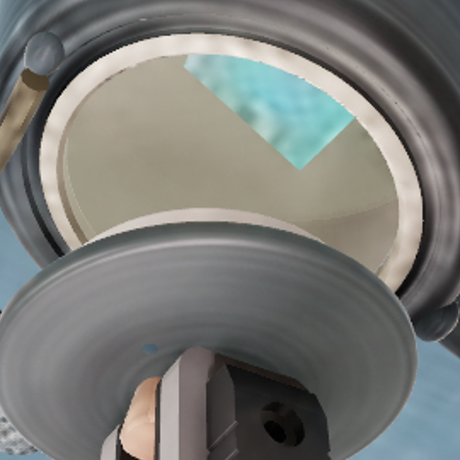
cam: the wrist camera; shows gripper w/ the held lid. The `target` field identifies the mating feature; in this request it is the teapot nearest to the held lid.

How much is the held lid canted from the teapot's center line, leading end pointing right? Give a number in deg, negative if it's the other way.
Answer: -14

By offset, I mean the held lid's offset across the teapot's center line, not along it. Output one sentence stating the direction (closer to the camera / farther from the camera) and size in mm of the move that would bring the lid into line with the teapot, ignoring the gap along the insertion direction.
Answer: Move it 11.3 mm closer to the camera.

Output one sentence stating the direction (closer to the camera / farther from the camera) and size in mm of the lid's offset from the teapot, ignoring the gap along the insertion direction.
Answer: The lid is 11.3 mm farther from the camera.

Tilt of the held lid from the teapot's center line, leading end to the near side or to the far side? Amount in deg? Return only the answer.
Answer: Near side, 1 deg

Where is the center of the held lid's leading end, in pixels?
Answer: (205, 320)

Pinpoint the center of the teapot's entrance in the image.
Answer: (227, 209)

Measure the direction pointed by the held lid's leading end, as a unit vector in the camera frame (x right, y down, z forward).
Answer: [-0.06, -0.76, 0.65]

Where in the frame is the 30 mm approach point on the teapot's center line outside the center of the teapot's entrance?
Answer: (178, 350)

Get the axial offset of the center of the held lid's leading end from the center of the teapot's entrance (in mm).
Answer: 12.8 mm

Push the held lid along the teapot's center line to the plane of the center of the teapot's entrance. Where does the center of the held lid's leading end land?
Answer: (224, 264)

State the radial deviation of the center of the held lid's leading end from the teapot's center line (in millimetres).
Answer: 11.5 mm
